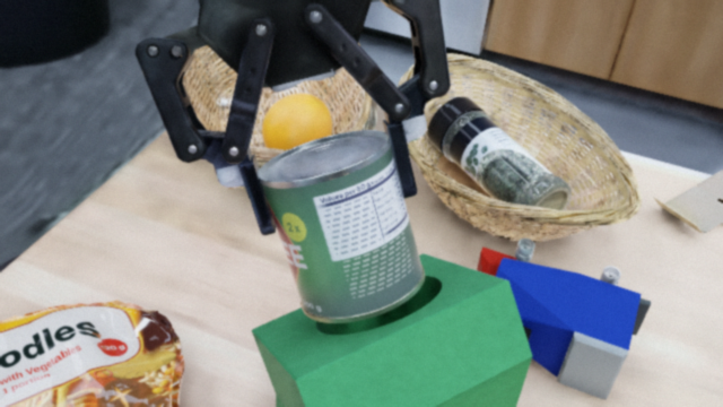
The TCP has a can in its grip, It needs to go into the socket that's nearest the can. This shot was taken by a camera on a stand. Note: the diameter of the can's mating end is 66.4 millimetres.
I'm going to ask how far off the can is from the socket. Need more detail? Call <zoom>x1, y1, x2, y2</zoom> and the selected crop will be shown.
<zoom>200, 67, 540, 407</zoom>
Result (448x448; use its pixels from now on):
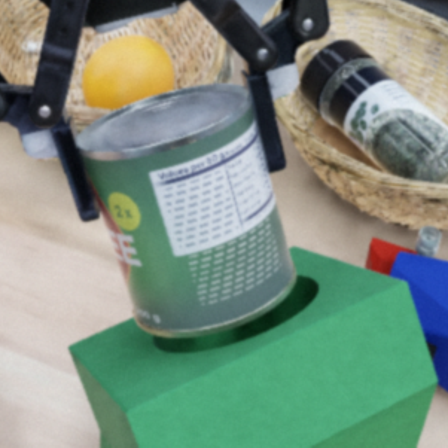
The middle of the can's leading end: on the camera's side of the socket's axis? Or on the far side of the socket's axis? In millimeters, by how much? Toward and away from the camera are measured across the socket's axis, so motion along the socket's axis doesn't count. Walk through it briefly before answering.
Leading end at (215,293), socket at (235,311)
Gap along the axis ≈ 10.6 mm
Pushed straight in, it lands at (223,317)
Its miss has a component of 1.4 px towards the camera
Scale that way ≈ 0.78 px/mm
Offset = 1.4 / 0.78 = 1.8 mm
Answer: Camera's side, 1.8 mm
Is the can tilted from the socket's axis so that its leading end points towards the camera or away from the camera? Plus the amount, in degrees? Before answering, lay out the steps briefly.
If it were straight, the can would be seen about 73° from end-on
It's seen about 64° from end-on
Its rear end leans 73 - 64 = 9° towards the camera, so its leading end points away from the camera
Answer: Away, 9°
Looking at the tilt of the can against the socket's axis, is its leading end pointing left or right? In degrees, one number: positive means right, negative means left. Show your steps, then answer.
Leading end at (215,293)
50 mm back along its center line: (180,178)
If it were straight, that would be at (173,175)
The difference has a component of 6.2 px right
At about 2.62 px/mm, that's 6.2 / 2.62 = 2.4 mm
Its rear end leans asin(2.4 / 50) = 3° that way, so its leading end points left
Answer: -3
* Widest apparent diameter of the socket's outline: 174 px
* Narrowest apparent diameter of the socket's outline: 55 px
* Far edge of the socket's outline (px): (226,288)
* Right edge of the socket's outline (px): (317,282)
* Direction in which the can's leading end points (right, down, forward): [0.26, 0.91, 0.33]
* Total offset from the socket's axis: 5.4 mm
